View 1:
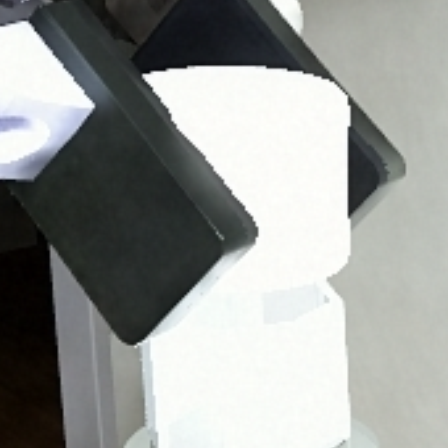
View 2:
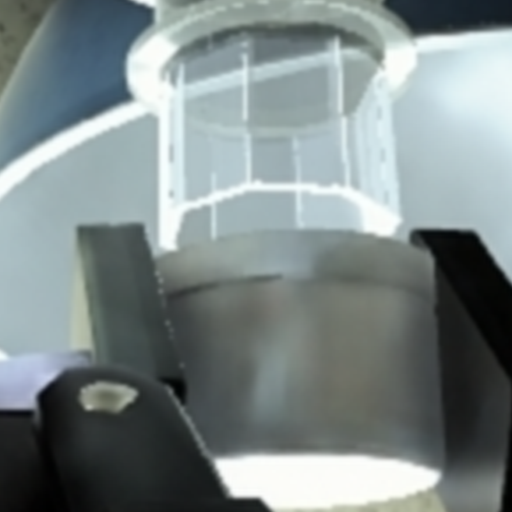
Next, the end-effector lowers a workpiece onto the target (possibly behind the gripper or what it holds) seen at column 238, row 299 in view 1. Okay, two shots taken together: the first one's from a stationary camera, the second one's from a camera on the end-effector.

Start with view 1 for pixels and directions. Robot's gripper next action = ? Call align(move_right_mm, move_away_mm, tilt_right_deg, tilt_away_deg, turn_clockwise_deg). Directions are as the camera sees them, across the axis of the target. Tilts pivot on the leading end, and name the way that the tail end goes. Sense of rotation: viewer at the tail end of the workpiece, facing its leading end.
align(1.5, -1.1, -4, 1, 0)
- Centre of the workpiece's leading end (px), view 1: (223, 254)
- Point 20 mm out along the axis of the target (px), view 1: (229, 146)
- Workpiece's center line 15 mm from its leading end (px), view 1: (224, 139)
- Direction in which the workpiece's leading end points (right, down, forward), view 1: [0.00, 0.98, 0.19]
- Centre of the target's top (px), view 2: (276, 233)
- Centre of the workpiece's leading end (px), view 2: (282, 276)
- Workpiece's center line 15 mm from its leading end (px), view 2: (291, 418)
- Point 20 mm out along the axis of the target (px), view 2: (284, 414)
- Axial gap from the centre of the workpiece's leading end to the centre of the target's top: 5.7 mm
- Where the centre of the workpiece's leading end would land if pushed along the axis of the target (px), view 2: (280, 226)
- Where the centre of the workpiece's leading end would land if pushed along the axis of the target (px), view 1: (225, 297)
